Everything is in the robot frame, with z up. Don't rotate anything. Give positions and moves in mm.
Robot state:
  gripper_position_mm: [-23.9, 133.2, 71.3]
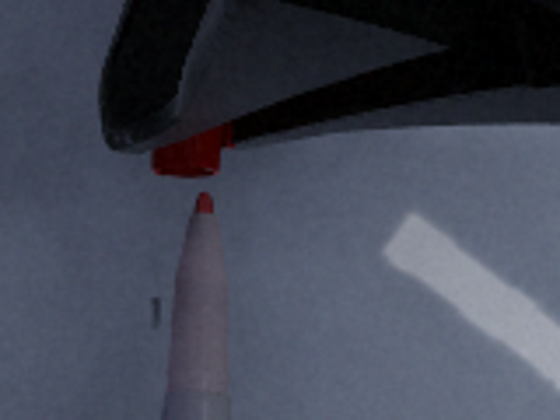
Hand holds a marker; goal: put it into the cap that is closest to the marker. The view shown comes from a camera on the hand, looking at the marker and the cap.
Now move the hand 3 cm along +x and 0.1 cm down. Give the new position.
[6.1, 133.2, 70.3]
